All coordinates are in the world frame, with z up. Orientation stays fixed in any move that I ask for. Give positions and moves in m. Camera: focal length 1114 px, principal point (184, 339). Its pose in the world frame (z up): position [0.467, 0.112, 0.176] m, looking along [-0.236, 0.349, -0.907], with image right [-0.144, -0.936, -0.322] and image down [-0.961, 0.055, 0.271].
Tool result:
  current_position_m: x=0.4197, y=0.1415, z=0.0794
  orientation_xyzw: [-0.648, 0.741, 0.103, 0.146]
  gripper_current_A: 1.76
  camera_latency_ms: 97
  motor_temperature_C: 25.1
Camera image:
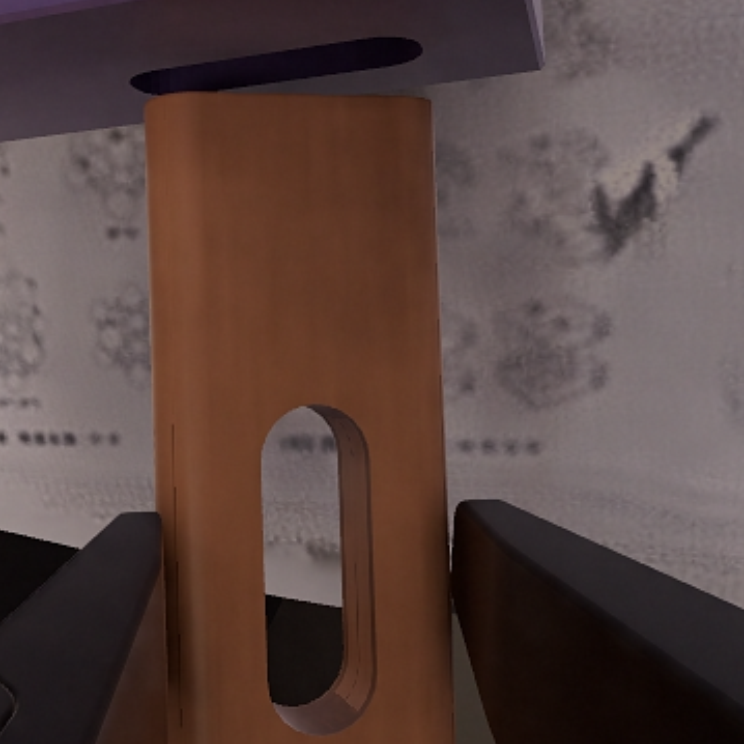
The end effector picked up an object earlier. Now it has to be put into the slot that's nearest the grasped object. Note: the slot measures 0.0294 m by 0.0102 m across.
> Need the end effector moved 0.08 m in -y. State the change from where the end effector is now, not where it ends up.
x=0.0000, y=-0.0800, z=0.0000

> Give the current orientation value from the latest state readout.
[-0.648, 0.741, 0.103, 0.146]
